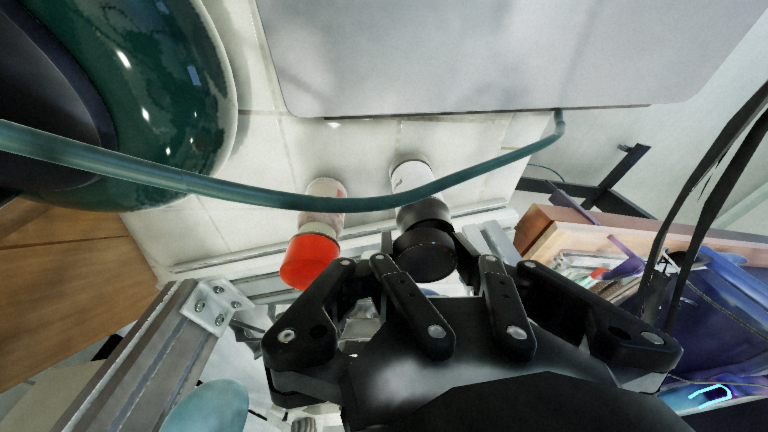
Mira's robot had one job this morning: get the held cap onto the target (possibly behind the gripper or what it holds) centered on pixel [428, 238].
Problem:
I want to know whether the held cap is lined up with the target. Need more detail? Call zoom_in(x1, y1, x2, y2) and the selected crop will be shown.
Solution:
zoom_in(360, 170, 480, 290)
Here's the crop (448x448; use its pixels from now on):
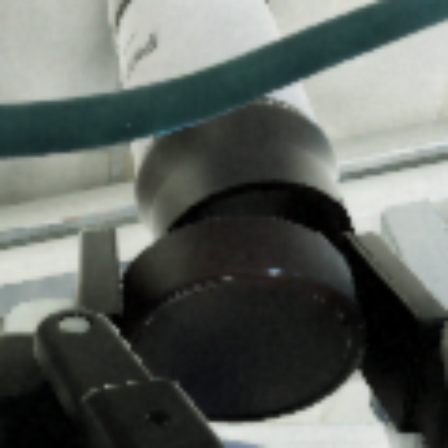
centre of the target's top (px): (255,255)
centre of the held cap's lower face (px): (232,298)
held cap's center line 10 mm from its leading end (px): (238,339)
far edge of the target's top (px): (270,316)
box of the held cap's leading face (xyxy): [116, 214, 350, 368]
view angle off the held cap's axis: 50°
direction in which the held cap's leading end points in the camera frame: [0.02, -0.65, 0.76]
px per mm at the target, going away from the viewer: 3.3
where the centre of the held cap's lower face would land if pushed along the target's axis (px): (223,263)
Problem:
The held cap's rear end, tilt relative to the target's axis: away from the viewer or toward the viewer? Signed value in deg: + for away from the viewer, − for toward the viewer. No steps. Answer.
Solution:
-1
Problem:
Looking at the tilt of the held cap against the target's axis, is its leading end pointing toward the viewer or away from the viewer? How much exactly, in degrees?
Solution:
1° away
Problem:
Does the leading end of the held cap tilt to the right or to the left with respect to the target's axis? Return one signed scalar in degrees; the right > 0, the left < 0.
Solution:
4
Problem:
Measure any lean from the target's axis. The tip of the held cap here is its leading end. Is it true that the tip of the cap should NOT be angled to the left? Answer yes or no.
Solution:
no
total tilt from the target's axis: 4°
